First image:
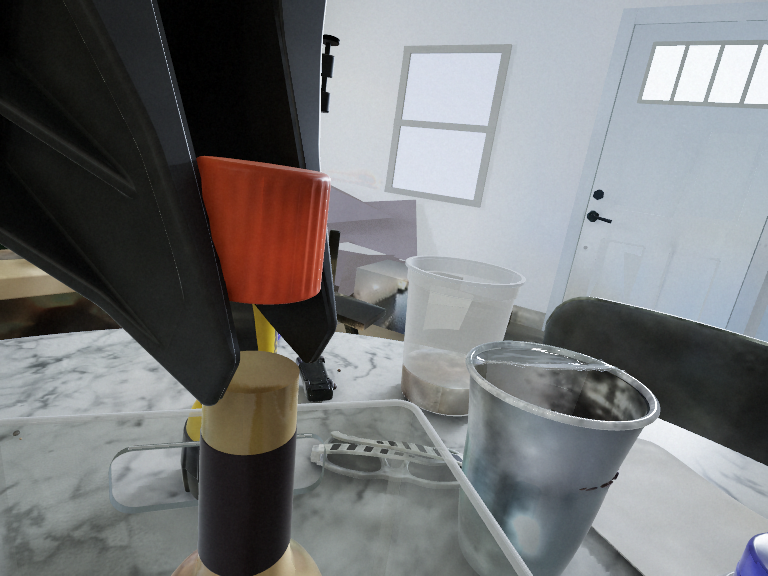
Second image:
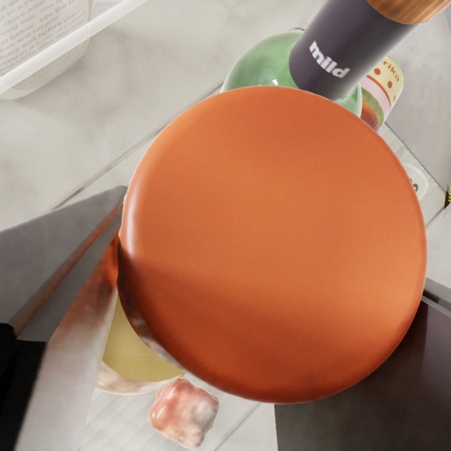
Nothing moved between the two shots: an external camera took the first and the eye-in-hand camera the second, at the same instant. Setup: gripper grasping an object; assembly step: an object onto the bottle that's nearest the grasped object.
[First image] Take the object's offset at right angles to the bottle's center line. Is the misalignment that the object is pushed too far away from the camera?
No
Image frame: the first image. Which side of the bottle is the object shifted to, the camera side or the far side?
The camera side, 7.7 mm.
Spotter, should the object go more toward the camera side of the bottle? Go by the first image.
No
